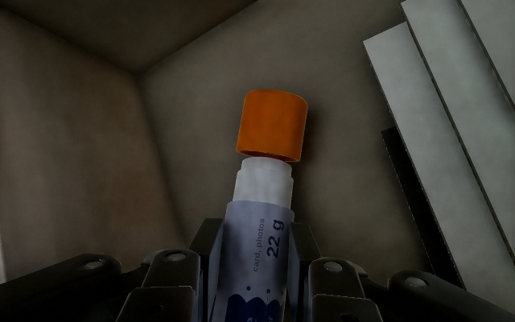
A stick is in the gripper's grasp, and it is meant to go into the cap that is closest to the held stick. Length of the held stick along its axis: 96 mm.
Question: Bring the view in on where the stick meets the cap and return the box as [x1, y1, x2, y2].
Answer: [140, 52, 410, 322]
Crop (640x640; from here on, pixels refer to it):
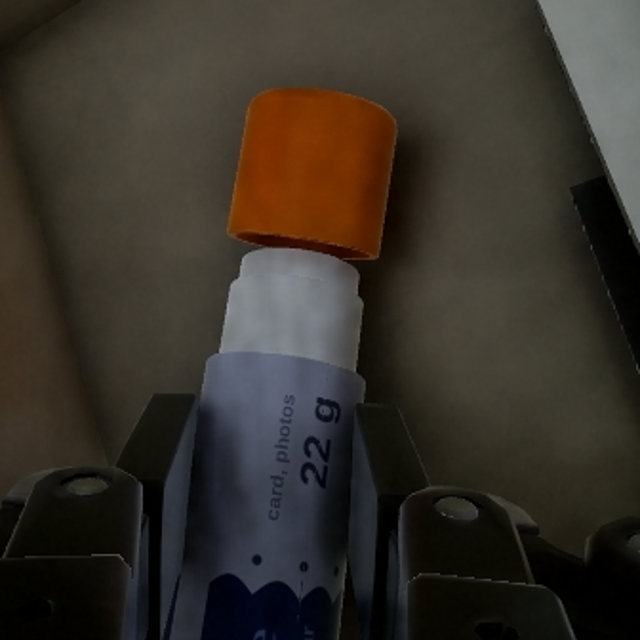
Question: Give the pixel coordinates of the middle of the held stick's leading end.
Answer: (300,269)
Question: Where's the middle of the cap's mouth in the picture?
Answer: (302,246)
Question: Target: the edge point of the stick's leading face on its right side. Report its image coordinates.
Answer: (358,278)
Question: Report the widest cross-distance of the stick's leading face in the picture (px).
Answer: 118
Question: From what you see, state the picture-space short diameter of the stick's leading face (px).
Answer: 39
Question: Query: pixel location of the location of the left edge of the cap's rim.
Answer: (234,235)
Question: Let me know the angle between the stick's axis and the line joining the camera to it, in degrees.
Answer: 71.0
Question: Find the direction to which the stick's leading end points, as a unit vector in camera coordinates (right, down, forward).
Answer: [0.14, -0.93, 0.34]
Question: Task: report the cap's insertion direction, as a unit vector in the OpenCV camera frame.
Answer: [0.16, -0.98, 0.08]
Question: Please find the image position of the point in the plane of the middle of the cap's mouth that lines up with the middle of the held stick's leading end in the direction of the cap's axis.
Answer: (303,246)
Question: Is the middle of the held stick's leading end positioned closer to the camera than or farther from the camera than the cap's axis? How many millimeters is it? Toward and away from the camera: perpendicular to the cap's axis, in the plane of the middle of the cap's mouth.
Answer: Can't tell exactly from this view: probably between 12 mm closer and 2 mm farther. A closer look or another angle would help.
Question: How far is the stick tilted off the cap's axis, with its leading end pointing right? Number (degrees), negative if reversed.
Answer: -1.0
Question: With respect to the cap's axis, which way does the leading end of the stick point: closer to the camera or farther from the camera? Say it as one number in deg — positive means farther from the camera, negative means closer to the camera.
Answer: 14.8
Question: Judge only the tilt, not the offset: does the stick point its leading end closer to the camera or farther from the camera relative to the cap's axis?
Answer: Farther
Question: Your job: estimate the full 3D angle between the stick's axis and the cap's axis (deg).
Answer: 14.8
